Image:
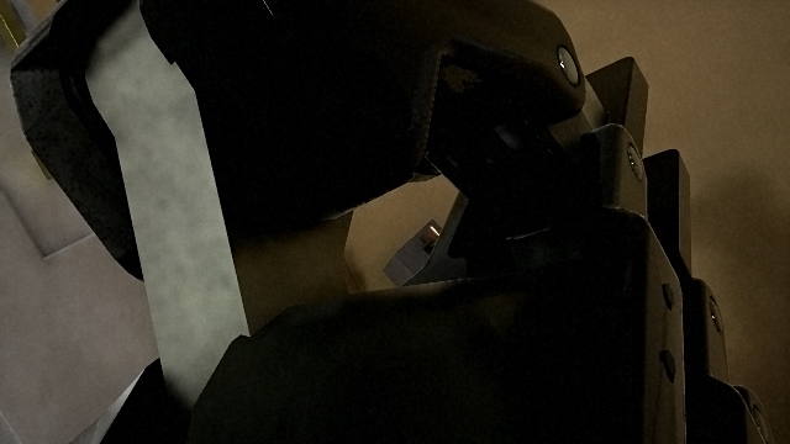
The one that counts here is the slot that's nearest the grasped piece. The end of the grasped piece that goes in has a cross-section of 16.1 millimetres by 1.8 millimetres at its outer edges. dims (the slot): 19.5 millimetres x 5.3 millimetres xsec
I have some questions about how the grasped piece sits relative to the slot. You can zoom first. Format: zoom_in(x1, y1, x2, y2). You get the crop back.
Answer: zoom_in(370, 180, 500, 310)
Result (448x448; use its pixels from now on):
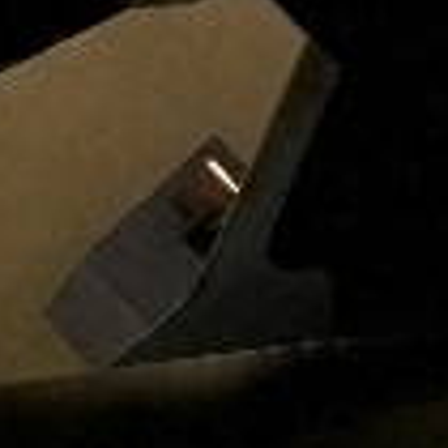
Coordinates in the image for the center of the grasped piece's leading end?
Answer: (211, 243)
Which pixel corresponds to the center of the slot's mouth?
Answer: (246, 274)
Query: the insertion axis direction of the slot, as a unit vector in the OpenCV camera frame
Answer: [-0.12, 0.20, 0.97]
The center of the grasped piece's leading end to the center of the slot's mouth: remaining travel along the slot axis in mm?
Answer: Can't tell exactly when looking along the axis: probably 0 to 18 mm. A side view would settle it.
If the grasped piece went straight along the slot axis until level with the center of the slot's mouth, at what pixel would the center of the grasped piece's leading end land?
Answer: (208, 245)
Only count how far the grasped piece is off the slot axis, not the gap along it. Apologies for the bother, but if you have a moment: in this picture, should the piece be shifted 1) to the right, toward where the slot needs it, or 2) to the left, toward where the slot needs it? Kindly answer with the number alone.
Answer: 1
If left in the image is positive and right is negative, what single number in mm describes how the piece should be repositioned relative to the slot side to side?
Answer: -4.7 mm
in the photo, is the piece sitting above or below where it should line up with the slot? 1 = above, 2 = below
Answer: 1
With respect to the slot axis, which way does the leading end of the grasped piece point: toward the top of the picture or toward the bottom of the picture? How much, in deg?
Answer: Can't tell exactly from this view: somewhere between 11 deg up and 22 deg down. A closer look or another angle would help.
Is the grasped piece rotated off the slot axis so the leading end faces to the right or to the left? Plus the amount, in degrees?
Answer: Unclear from this view: probably between 22 deg left and 11 deg right. I'd look again from closer, or from another side.
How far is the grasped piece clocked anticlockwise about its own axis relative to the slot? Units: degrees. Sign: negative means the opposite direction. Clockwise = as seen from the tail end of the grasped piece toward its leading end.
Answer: 1
